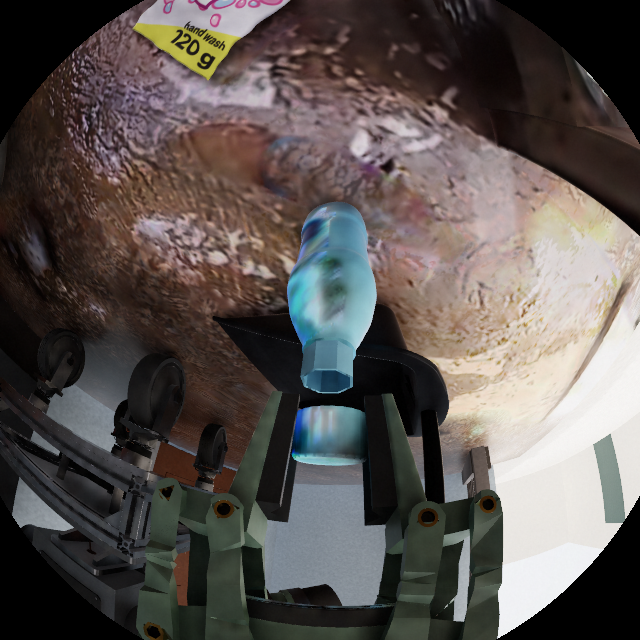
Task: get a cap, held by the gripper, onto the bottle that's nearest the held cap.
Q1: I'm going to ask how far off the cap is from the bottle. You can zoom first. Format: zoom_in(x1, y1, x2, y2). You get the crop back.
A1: zoom_in(260, 330, 410, 480)
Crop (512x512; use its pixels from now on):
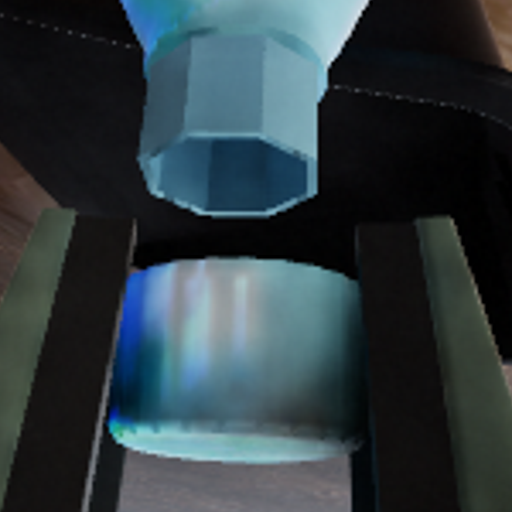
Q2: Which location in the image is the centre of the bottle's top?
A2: (229, 177)
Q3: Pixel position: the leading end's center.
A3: (243, 298)
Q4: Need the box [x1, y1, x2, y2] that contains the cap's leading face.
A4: [118, 256, 367, 330]
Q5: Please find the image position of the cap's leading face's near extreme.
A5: (247, 256)
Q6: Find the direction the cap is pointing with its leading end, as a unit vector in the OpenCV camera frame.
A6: [0.05, -0.77, 0.63]
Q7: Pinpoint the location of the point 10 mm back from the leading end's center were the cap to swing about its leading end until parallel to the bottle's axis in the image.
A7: (238, 372)
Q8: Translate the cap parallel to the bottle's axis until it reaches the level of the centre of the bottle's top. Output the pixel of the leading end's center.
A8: (250, 167)
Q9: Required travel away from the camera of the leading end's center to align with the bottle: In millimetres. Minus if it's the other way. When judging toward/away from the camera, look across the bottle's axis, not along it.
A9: 3
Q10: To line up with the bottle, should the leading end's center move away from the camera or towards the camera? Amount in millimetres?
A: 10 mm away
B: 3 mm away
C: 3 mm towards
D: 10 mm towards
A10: B
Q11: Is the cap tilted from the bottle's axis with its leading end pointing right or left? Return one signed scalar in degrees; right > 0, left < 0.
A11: -1.1
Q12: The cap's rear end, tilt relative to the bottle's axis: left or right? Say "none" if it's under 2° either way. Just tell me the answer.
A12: none
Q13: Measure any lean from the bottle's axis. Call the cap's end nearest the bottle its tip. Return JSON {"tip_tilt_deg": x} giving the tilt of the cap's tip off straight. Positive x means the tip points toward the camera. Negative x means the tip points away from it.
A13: {"tip_tilt_deg": 3.6}
